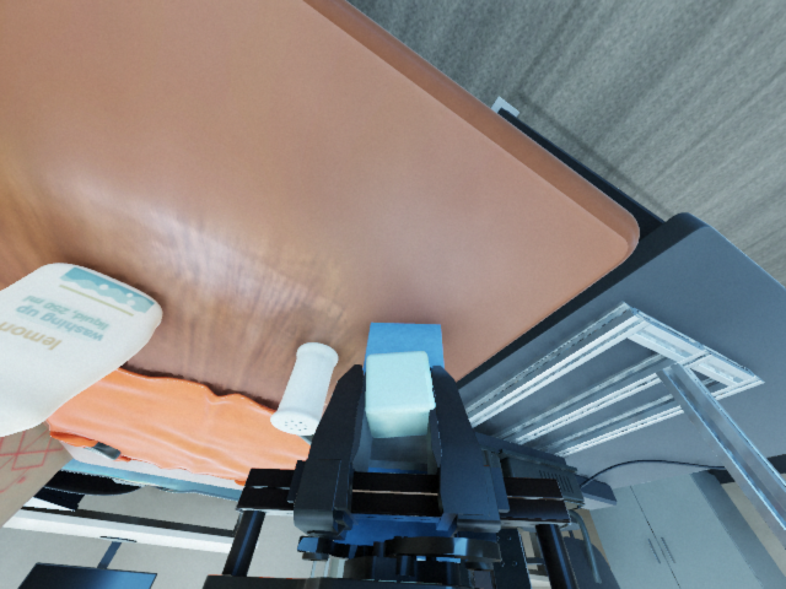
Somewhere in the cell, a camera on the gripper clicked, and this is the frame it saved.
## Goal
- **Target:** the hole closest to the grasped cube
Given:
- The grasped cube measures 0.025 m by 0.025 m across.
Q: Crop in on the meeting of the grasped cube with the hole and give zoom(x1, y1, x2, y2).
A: zoom(310, 330, 450, 470)
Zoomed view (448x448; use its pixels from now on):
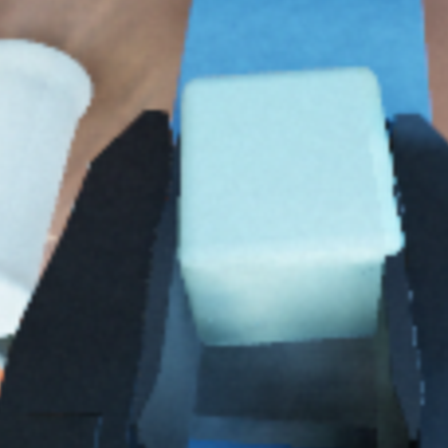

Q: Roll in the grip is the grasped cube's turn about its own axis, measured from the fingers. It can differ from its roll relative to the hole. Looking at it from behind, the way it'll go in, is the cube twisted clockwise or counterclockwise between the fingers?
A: counterclockwise

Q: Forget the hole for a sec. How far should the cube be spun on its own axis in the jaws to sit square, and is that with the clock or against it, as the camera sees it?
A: 5.4 degrees with the clock

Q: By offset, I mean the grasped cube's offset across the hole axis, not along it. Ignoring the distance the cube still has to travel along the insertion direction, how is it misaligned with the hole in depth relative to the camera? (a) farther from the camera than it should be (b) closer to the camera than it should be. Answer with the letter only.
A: a

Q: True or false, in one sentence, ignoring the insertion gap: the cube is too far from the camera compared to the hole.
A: True, it is too far from the camera.

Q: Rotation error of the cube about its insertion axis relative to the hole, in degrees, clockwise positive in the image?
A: -6.8

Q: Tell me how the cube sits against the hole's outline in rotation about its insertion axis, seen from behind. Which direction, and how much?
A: Counterclockwise, 6.8 degrees

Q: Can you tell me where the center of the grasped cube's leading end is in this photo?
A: (290, 248)

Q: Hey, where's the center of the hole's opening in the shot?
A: (295, 305)

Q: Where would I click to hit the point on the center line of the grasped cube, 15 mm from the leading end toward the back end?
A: (287, 195)

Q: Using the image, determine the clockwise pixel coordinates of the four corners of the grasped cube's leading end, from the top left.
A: (200, 171), (367, 159), (394, 337), (200, 351)

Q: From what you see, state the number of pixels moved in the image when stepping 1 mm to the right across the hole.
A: 7.2

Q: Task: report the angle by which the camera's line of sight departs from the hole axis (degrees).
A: 22.3

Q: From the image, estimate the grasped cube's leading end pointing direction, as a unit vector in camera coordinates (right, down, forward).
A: [0.04, 0.73, 0.68]

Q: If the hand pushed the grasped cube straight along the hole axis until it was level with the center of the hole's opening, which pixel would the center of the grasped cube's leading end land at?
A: (290, 273)
